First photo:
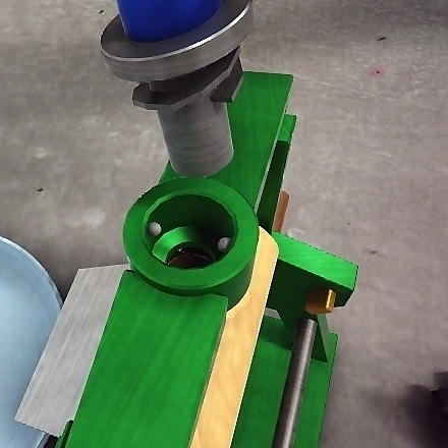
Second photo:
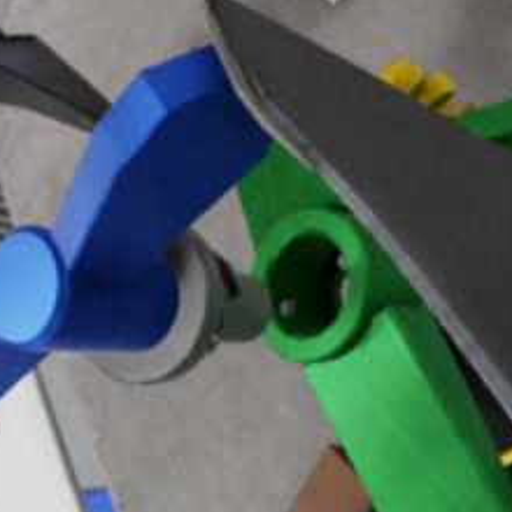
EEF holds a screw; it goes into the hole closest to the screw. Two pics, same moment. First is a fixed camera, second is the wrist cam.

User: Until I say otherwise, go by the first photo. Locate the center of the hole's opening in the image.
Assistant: (188,228)
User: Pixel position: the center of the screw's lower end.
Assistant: (202,162)
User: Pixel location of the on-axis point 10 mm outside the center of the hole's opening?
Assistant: (186,203)
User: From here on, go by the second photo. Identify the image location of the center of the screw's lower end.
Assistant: (245,308)
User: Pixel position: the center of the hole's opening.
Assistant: (304,283)
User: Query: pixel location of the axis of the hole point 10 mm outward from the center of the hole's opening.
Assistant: (268,279)
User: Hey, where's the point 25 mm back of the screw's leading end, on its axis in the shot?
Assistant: (158,300)
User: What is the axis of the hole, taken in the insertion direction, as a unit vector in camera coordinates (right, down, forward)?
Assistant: [0.78, 0.12, 0.61]
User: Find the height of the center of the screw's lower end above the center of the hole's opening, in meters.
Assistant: 0.0170
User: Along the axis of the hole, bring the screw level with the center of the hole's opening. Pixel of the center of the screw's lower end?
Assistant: (308,314)
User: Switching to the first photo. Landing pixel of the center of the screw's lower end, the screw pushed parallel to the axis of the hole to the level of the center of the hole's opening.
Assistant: (203,209)
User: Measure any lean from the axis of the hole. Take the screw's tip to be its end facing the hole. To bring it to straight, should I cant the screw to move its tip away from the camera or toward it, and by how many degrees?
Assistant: Tip away from the camera, 12°
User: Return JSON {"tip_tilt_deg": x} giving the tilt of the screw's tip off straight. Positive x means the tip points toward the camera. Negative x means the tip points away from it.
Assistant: {"tip_tilt_deg": 12}
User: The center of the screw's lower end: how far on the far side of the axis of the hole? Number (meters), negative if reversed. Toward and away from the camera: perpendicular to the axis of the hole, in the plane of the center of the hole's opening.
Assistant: +0.0048
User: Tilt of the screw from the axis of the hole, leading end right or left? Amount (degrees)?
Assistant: 8° right
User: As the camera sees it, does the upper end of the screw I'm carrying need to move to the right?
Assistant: Yes
